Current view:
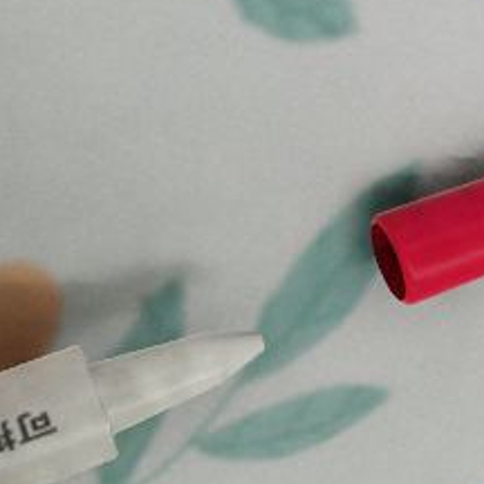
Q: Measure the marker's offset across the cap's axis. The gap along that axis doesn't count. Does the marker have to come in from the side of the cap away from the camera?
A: No

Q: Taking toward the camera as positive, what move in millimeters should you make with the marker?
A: -6.8 mm

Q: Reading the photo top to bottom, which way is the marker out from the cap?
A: Toward the bottom

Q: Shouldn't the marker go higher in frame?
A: Yes
